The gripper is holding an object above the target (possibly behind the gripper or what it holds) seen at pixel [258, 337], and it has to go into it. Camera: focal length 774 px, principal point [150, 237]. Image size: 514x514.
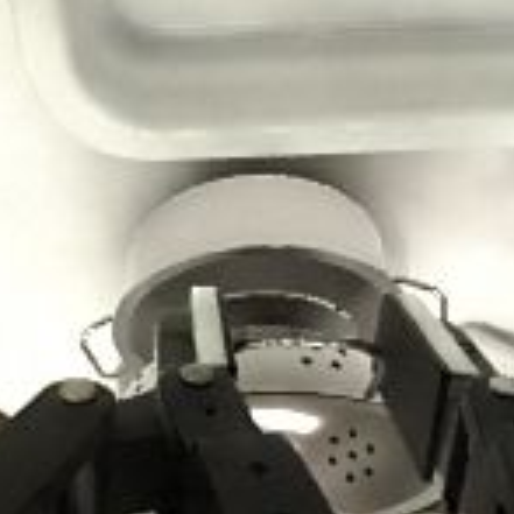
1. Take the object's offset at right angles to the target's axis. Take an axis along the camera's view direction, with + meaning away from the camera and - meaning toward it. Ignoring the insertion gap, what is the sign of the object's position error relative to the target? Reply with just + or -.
-
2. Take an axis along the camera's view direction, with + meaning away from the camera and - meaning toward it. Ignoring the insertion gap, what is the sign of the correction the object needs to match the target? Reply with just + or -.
+
